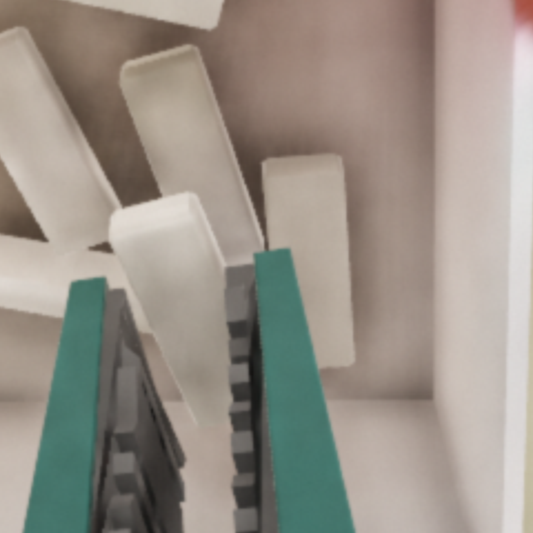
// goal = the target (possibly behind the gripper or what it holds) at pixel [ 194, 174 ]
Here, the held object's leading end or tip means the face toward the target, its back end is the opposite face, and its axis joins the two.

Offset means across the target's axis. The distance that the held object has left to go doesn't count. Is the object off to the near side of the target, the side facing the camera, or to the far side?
far
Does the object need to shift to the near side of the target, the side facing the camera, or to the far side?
near
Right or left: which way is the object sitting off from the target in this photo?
right
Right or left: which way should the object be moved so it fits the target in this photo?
left
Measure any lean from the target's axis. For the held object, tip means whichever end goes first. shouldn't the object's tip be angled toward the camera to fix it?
no
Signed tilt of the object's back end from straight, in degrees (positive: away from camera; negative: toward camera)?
+5.0°
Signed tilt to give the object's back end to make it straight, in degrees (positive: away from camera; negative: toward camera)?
-5.0°
